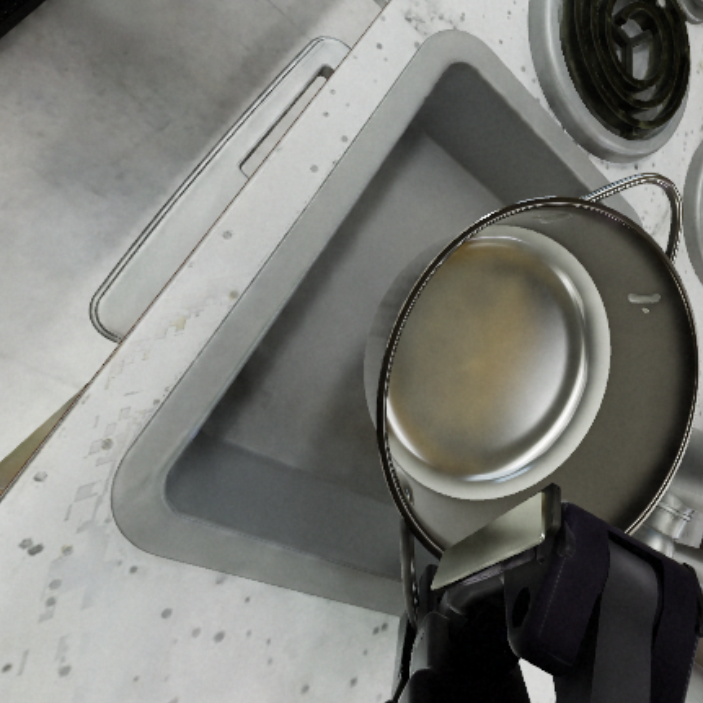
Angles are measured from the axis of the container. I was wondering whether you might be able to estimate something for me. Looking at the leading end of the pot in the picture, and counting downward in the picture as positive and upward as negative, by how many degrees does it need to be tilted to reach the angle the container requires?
+3°
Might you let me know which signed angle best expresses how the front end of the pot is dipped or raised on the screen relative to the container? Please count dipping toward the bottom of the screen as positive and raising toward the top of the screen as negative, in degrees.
-3°
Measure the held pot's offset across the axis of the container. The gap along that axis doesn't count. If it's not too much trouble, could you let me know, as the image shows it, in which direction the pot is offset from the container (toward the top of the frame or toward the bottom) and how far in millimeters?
Toward the bottom of the frame, 8.0 mm
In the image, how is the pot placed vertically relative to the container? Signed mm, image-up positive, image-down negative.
-8.0 mm
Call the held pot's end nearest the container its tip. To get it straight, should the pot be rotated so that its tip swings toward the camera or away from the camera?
Toward the camera
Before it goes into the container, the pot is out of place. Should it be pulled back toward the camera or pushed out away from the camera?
Pulled back
